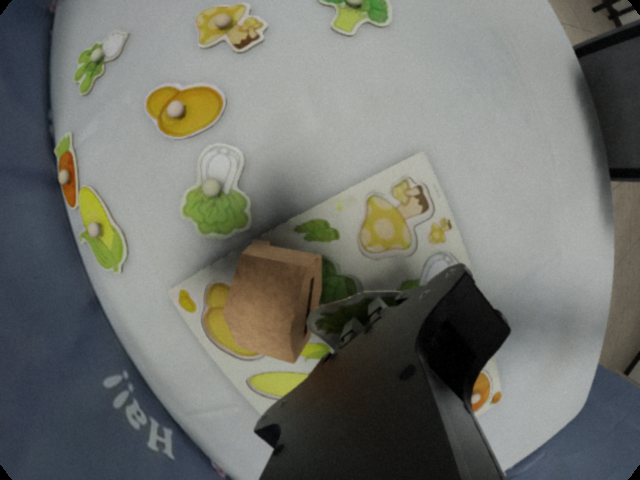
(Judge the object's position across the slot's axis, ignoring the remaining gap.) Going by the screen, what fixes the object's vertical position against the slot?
Bring it higher

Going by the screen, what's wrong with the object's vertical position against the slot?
It's low

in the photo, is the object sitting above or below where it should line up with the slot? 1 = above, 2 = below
2
